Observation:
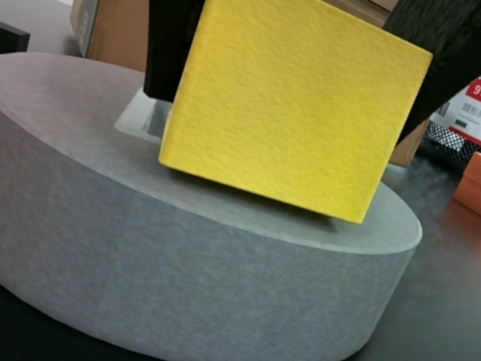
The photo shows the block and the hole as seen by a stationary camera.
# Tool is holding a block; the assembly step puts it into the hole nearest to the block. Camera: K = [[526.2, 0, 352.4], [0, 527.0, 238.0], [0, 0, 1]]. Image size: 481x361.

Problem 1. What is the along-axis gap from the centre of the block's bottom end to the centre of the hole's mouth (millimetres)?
2
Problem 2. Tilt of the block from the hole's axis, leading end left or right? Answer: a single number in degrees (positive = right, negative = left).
1
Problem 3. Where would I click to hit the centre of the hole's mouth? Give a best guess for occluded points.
(232, 141)
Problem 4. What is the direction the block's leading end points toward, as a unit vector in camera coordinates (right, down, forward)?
[-0.38, 0.88, 0.28]
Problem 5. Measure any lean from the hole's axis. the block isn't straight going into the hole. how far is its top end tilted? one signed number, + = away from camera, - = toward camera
+2°
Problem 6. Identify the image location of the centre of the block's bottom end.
(256, 169)
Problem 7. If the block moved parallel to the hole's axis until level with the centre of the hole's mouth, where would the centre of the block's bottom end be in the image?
(252, 180)
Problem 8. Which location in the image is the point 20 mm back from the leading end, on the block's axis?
(292, 68)
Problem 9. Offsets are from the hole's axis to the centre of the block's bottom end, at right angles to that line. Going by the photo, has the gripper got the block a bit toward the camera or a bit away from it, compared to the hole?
A bit toward the camera, 24 mm.
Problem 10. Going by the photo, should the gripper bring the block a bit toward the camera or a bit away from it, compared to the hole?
A bit away from the camera, 24 mm.
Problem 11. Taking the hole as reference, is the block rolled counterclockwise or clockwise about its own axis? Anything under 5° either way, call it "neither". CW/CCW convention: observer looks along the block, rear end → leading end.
neither
